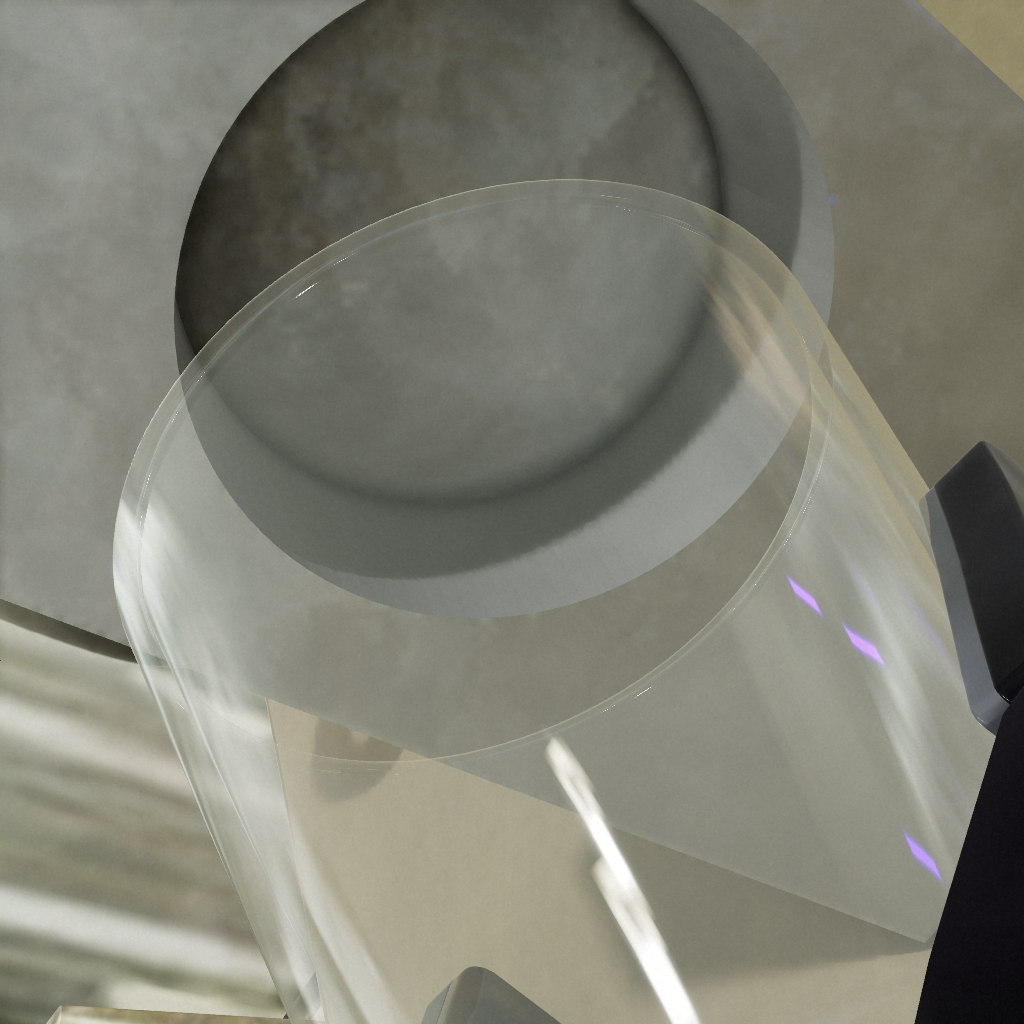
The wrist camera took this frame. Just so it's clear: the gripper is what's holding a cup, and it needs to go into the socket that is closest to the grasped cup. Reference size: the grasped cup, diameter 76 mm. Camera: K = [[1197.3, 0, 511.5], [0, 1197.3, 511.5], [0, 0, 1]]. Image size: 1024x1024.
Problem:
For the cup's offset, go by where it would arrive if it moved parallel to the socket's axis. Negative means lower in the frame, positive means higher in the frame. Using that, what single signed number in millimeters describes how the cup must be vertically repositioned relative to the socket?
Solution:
+13.0 mm
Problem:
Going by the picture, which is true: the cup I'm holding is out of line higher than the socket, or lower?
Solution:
lower
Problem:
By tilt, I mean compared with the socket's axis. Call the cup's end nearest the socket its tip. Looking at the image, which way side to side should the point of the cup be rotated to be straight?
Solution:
Right
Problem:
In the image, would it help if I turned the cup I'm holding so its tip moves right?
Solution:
Yes
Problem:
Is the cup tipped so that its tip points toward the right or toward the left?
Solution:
Its tip points toward the left.
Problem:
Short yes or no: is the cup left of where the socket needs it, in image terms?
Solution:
Yes
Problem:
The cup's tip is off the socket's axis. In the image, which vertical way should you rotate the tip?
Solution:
Down
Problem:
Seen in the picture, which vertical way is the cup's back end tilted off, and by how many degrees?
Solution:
Down, 13°
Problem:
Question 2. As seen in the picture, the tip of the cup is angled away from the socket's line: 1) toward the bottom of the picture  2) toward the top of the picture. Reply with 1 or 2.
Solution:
2
